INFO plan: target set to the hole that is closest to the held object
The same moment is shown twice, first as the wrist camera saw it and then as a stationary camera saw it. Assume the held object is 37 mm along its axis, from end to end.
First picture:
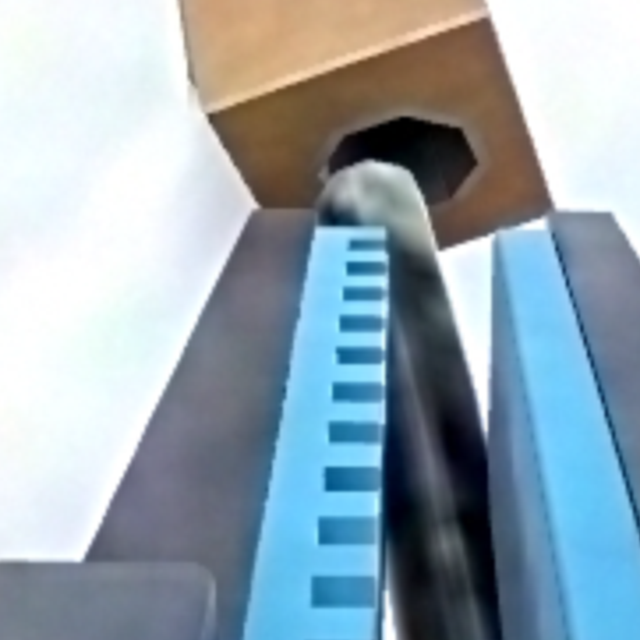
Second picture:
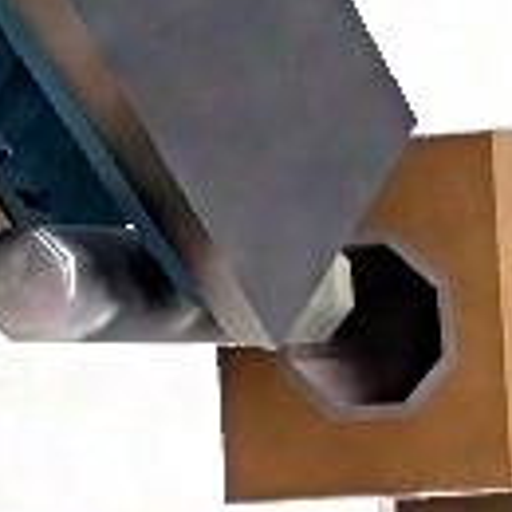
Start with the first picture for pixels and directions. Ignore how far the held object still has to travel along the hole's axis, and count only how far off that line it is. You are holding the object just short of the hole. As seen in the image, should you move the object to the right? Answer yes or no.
Yes

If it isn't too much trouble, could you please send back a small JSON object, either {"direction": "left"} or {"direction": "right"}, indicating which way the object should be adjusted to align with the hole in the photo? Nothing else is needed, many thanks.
{"direction": "right"}

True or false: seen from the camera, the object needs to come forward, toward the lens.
False

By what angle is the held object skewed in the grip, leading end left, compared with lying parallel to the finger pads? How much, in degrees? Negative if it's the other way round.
10

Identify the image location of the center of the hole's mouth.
[399, 168]

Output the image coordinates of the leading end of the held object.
[365, 188]

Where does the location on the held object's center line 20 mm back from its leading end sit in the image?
[420, 442]

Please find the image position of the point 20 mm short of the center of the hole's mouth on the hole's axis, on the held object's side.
[462, 410]

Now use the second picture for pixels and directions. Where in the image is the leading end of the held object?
[308, 288]

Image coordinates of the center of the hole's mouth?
[362, 325]

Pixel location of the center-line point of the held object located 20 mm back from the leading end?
[159, 286]

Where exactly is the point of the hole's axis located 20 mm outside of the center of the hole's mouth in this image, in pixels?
[222, 324]

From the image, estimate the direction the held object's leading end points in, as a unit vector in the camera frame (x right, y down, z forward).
[0.40, -0.01, 0.91]

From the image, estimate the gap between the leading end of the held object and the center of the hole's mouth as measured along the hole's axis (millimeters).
3

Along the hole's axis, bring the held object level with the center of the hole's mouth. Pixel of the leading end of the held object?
[327, 288]

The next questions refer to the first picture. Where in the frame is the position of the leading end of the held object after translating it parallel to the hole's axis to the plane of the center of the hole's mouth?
[358, 158]

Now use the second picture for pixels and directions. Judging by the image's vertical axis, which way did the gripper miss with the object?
Up

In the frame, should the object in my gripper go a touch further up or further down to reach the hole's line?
down
